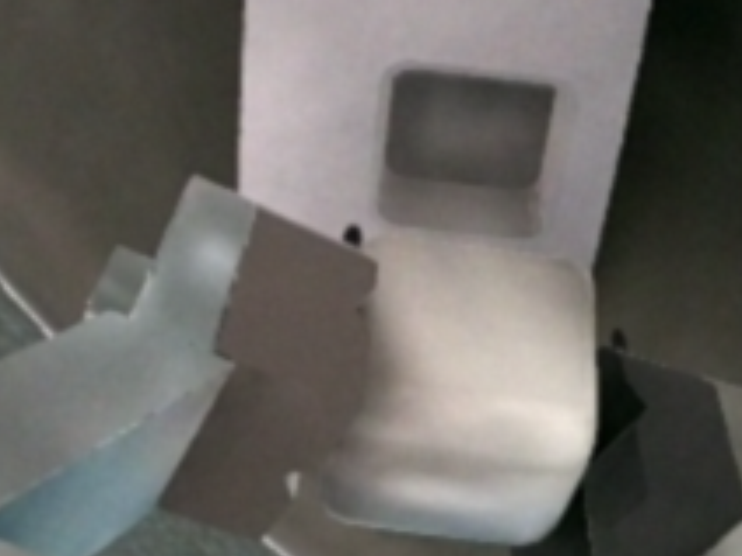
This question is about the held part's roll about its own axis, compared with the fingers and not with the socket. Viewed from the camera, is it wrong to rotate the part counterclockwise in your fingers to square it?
Yes

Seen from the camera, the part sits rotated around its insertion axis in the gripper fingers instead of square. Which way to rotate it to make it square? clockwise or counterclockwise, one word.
clockwise

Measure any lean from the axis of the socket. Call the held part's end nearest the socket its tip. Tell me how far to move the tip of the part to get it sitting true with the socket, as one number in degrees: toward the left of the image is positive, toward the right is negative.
4°

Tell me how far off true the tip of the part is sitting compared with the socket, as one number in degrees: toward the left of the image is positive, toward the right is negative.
-4°

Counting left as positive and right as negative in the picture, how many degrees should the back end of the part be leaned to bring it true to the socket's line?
-4°

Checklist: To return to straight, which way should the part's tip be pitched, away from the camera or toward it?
The tip should be pitched 15° away from the camera.

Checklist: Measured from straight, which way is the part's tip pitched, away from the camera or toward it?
The tip is pitched 15° toward the camera.

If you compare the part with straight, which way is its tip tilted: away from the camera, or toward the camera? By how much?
Toward the camera, 15 degrees
